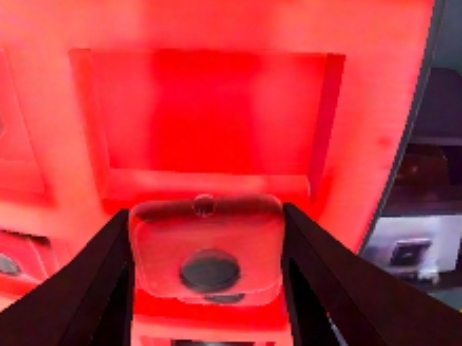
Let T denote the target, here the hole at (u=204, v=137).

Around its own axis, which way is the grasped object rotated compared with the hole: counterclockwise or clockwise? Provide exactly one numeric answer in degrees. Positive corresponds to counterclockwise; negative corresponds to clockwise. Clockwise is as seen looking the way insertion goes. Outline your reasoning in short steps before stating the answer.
Across its leading end, its midline runs from x=135, y=243 to x=279, y=233
Matched to the hole, that would run from x=134, y=240 to x=279, y=236
So it's rolled about 4° counterclockwise
=> 4

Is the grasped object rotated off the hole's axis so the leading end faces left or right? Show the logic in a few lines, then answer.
Leading end at x=207, y=240
10 mm back along its center line: x=209, y=267
If it were straight, that would be at x=205, y=269
The difference has a component of 3.4 px right
At about 3.78 px/mm, that's 3.4 / 3.78 = 0.9 mm
Its rear end leans asin(0.9 / 10) = 5° that way, so its leading end points left
=> Left

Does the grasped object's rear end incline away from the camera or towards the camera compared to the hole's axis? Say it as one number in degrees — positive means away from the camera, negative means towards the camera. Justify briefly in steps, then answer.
If it were straight, the grasped object would be seen about 52° from end-on
It's seen about 47° from end-on
Its rear end leans 52 - 47 = 5° towards the camera, so its leading end points away from the camera
=> -5

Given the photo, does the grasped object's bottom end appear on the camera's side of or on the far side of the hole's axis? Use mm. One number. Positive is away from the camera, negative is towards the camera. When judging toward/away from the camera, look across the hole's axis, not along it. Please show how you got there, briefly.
Leading end at x=207, y=240, hole at x=204, y=137
Gap along the axis ≈ 5.9 mm
Pushed straight in, it lands at x=208, y=224
Its miss has a component of 85.6 px away from the camera
Scale that way ≈ 2.67 px/mm
Offset = 85.6 / 2.67 = 32.1 mm
=> 32.1

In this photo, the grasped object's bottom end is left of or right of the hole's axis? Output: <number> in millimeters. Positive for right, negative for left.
2.8

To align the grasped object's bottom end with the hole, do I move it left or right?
Left
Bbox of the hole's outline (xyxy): [66, 47, 347, 207]
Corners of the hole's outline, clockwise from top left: x=66, y=47, x=347, y=52, x=314, y=207, x=98, y=198
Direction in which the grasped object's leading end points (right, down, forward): [-0.02, -0.45, 0.89]
